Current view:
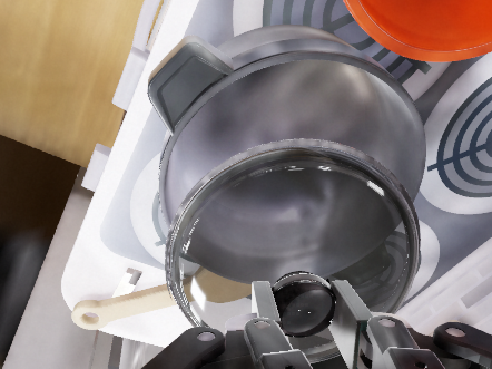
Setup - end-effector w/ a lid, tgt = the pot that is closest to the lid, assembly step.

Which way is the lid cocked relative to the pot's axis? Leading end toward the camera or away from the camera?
away

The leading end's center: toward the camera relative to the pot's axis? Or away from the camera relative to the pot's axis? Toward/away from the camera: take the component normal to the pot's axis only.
away

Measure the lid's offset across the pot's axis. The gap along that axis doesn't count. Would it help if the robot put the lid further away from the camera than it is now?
No

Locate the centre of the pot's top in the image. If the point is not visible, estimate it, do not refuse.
x=288, y=195

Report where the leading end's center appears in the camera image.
x=290, y=265

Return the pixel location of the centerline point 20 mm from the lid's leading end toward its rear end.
x=296, y=289

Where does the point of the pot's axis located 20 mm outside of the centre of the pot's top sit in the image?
x=296, y=222

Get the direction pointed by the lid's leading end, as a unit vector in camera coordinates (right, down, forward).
[-0.01, -0.54, 0.84]

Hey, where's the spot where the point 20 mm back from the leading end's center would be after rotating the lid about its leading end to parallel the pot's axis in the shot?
x=298, y=296

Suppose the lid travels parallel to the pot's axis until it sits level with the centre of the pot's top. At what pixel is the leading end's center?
x=284, y=244
